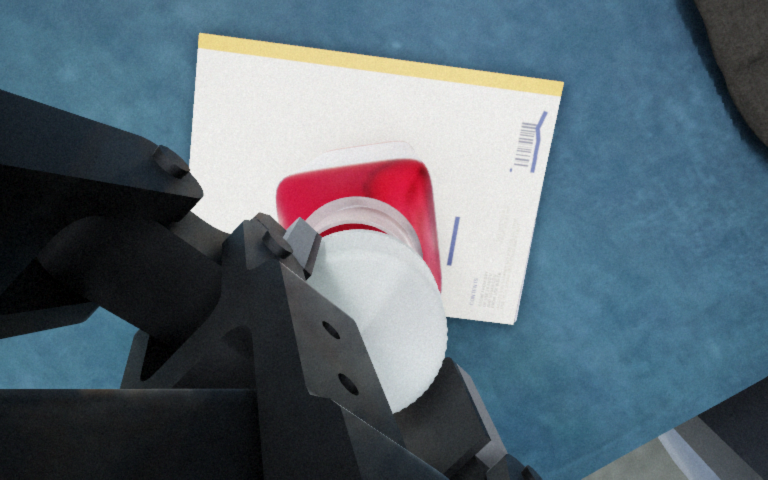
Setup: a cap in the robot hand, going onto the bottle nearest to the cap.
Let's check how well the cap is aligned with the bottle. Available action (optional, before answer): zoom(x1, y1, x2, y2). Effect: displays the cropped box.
zoom(250, 170, 530, 450)
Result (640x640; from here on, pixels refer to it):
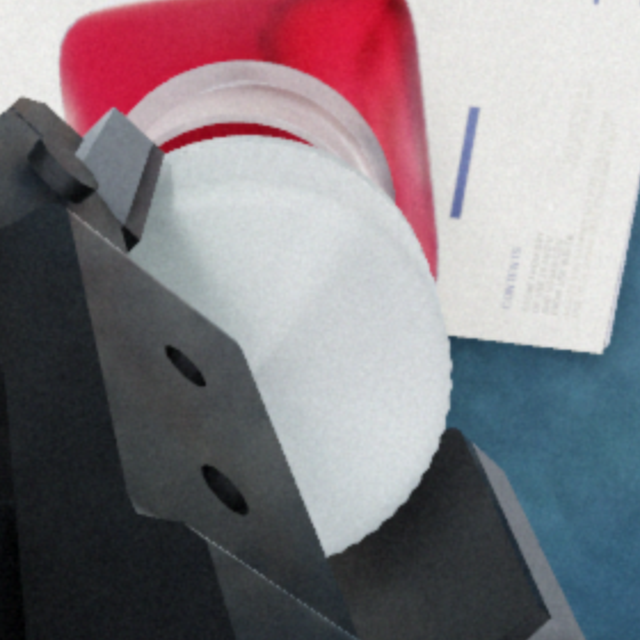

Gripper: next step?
Shift the cap 2.2 mm to the left and 2.5 mm toward the viewer. Then guide it straight on.

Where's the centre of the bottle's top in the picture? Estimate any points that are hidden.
(237,256)

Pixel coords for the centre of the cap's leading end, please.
(248,319)

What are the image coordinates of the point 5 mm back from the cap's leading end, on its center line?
(246,336)

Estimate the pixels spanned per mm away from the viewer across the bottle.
8.1

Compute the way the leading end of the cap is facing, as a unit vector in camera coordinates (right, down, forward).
[-0.01, -0.24, 0.97]

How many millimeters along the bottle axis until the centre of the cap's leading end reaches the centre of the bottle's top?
14.1 mm

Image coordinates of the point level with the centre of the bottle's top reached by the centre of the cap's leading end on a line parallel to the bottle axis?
(253,279)

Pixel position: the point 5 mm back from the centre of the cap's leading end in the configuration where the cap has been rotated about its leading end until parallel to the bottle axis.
(246,336)

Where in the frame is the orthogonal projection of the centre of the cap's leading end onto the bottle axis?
(231,295)
